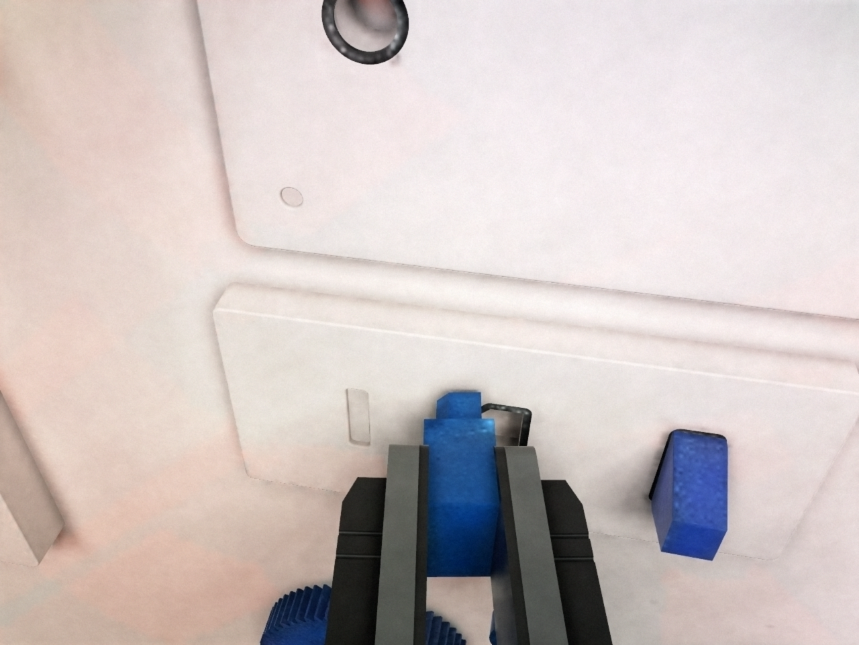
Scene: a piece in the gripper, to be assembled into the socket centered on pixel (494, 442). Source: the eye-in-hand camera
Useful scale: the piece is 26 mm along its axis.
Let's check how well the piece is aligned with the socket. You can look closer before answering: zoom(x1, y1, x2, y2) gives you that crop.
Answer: zoom(320, 290, 620, 590)
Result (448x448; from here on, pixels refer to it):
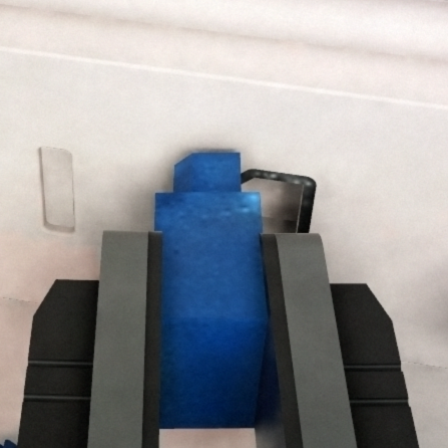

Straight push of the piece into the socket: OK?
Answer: Not yet. Tilt the piece's rear end 9.9 deg left, pivoting on its leading end. Move the piece 7.8 mm right and 6.5 mm farther from the camera. Then slide it straight in.

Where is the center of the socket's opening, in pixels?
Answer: [260, 226]

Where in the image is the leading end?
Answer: [204, 198]

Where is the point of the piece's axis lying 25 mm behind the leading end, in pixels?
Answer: [210, 366]

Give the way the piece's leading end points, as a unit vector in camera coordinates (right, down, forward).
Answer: [0.00, -0.65, 0.76]

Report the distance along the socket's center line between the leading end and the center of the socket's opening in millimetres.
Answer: 2.6 mm

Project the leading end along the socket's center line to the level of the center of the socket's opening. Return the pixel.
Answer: [207, 183]
